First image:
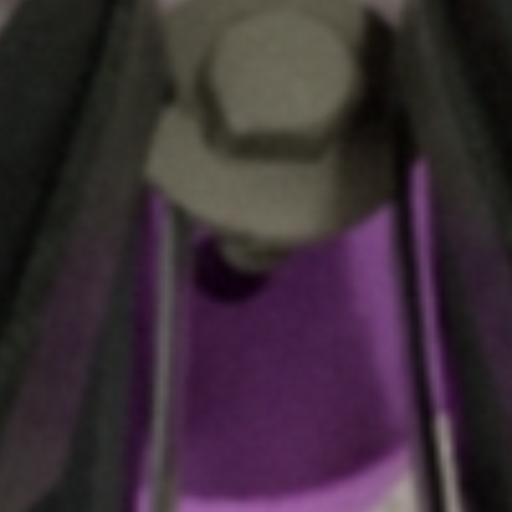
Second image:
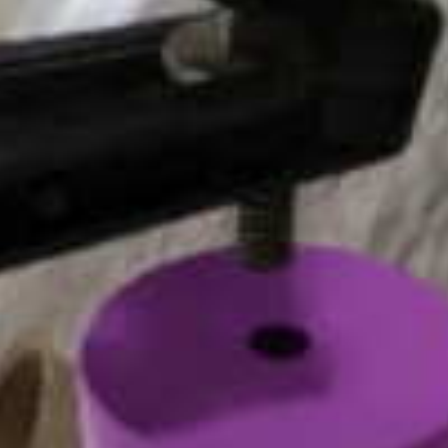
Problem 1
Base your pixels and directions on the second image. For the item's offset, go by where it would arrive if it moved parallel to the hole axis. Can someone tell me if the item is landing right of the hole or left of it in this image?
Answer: It's landing left of it.

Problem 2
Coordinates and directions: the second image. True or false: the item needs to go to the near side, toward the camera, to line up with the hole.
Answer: False
